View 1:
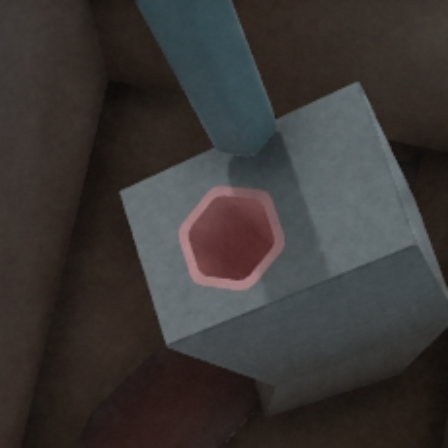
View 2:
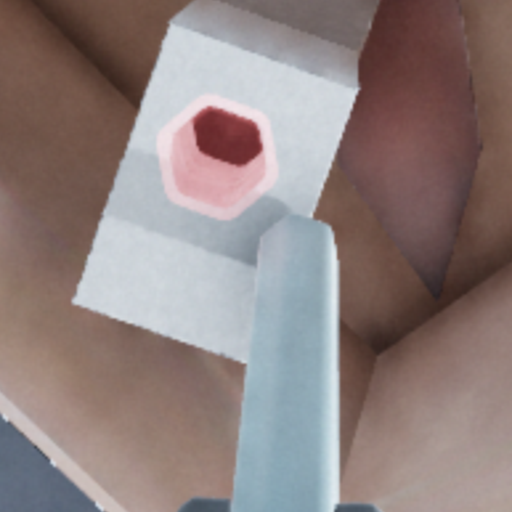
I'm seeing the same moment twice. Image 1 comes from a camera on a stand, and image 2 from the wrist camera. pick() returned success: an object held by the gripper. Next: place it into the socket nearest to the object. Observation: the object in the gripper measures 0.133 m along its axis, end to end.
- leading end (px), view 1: (242, 125)
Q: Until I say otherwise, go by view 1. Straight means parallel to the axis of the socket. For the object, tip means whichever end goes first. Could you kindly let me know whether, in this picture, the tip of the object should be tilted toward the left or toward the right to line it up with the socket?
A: The tip should be tilted toward the right.
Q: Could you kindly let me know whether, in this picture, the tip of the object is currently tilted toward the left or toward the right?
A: The tip is tilted toward the left.
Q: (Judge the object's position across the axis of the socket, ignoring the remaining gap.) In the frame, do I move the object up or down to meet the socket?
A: down
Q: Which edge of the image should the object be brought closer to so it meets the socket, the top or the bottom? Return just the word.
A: bottom
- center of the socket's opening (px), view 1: (230, 237)
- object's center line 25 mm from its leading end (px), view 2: (294, 331)
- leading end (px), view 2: (298, 249)
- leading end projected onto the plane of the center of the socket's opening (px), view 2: (299, 246)
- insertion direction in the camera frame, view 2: [-0.03, -0.17, 0.99]
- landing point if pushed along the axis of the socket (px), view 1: (248, 131)
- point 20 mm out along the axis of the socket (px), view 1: (163, 185)
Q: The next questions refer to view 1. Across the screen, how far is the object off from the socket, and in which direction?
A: 2 mm to the right
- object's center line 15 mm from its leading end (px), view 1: (210, 55)
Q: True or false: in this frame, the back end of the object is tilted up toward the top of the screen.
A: True
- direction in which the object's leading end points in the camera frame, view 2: [-0.03, -0.31, 0.95]
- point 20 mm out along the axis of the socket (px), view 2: (204, 184)
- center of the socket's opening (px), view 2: (217, 157)
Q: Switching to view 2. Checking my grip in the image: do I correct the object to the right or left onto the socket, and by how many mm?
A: Left, 9 mm
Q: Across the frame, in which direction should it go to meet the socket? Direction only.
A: left
